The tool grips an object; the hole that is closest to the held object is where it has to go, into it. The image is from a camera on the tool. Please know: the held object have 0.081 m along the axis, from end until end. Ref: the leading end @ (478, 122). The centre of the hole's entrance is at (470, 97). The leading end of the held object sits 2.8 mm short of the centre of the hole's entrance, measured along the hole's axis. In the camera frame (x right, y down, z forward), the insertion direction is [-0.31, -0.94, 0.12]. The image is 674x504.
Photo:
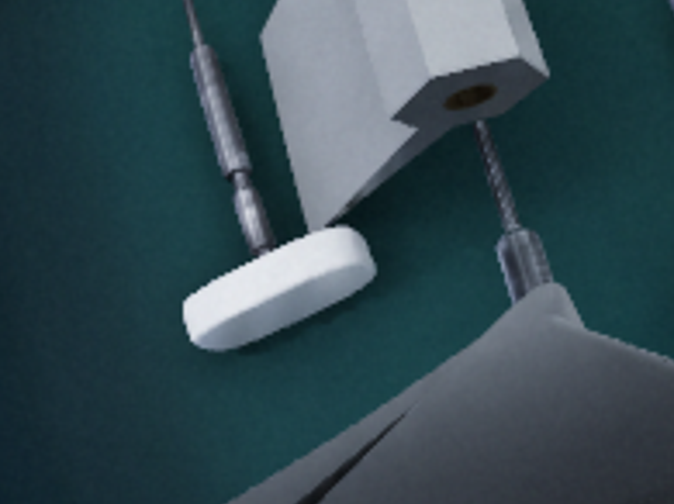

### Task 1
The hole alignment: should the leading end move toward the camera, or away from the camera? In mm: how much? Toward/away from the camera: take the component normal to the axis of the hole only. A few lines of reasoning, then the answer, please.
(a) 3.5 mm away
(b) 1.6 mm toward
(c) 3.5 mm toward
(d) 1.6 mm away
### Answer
Leading end at (478, 122), hole at (470, 97)
Gap along the axis ≈ 2.8 mm
Pushed straight in, it lands at (473, 105)
Its miss has a component of 8.7 px away from the camera
Scale that way ≈ 2.48 px/mm
Offset = 8.7 / 2.48 = 3.5 mm
Final answer: c
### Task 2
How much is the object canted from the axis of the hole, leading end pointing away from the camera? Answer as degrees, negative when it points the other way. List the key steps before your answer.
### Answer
If it were straight, the object would be seen about 71° from end-on
It's seen about 59° from end-on
Its back end leans 71 - 59 = 12° toward the camera, so its leading end points away from the camera
Final answer: 12
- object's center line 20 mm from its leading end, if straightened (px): (522, 253)
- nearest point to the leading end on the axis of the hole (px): (476, 114)
